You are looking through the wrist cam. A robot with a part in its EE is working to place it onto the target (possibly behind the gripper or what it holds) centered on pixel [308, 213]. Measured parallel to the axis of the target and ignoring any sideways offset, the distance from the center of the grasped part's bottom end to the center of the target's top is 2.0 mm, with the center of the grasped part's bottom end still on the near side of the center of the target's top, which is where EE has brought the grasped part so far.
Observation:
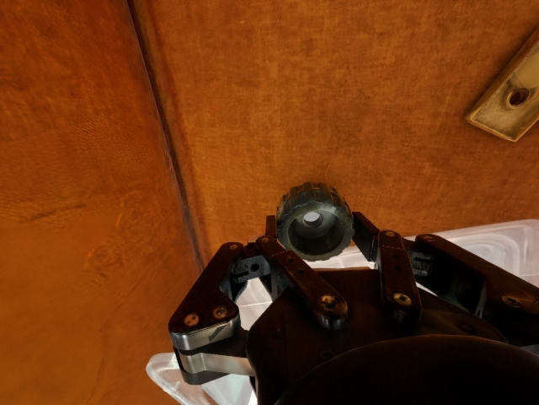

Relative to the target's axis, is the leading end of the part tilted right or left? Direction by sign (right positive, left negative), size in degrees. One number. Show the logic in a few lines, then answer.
Leading end at (311, 213)
20 mm back along its center line: (313, 226)
If it were straight, that would be at (312, 227)
The difference has a component of 1.6 px right
At about 1.3 px/mm, that's 1.6 / 1.3 = 1.2 mm
Its back end leans asin(1.2 / 20) = 3° that way, so its leading end points left
Final answer: -3
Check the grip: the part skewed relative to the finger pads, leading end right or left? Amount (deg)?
4 deg right
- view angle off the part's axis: 32 deg
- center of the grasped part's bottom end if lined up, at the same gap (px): (308, 214)
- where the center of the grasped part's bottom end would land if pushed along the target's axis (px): (310, 212)
